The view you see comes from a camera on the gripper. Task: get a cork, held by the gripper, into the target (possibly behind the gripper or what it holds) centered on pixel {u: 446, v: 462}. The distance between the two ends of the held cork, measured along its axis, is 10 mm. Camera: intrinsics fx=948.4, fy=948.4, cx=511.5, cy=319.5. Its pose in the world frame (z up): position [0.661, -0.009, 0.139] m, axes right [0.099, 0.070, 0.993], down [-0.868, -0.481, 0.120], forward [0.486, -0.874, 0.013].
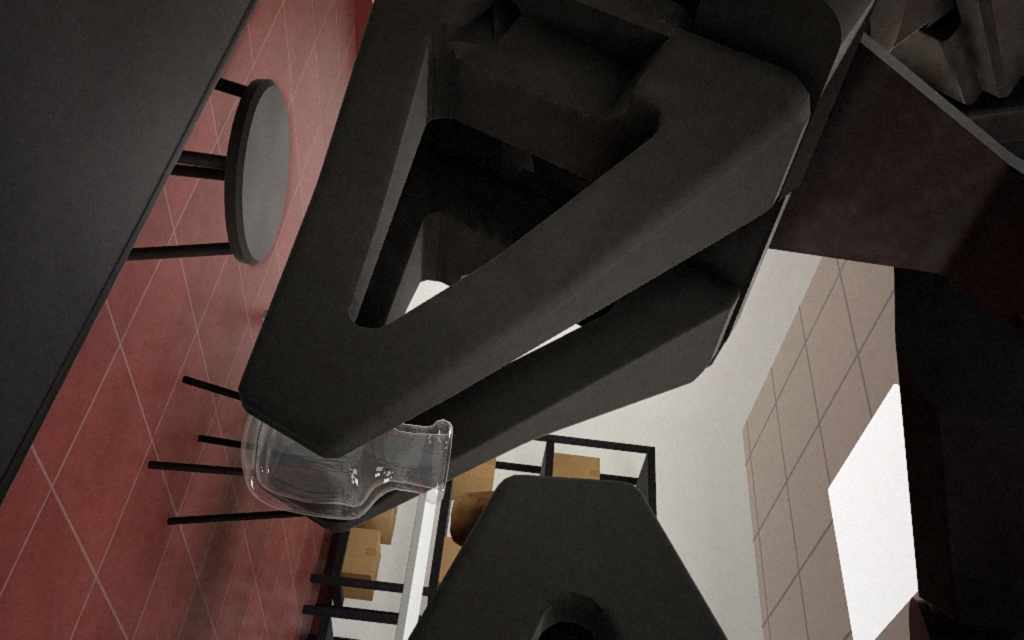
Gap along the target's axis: 2.0 mm
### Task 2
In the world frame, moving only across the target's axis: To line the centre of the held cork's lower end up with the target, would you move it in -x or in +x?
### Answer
+x
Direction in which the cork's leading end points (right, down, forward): [-0.97, -0.06, 0.22]
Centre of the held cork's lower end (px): (453, 517)
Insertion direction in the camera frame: [-0.99, -0.12, -0.01]
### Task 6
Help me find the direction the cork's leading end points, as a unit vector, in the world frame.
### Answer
[0.07, -0.23, -0.97]
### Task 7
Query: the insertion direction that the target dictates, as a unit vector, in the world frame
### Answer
[0.00, 0.00, -1.00]
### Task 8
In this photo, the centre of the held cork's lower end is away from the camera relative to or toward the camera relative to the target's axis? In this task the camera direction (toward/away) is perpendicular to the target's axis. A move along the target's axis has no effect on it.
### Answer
Toward
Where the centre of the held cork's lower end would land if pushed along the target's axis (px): (434, 515)
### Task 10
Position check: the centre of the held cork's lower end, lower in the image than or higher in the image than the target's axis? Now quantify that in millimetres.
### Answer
Lower, 6.1 mm
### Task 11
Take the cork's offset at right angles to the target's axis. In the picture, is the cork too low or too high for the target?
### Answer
It's too low in the picture.
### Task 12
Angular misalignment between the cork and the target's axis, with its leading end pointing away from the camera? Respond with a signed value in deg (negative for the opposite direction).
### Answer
+14
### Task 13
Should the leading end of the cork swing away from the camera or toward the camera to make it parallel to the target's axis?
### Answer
Toward
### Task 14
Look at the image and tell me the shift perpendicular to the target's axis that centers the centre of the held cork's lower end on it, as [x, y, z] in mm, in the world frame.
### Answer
[10.4, -11.8, 0.0]
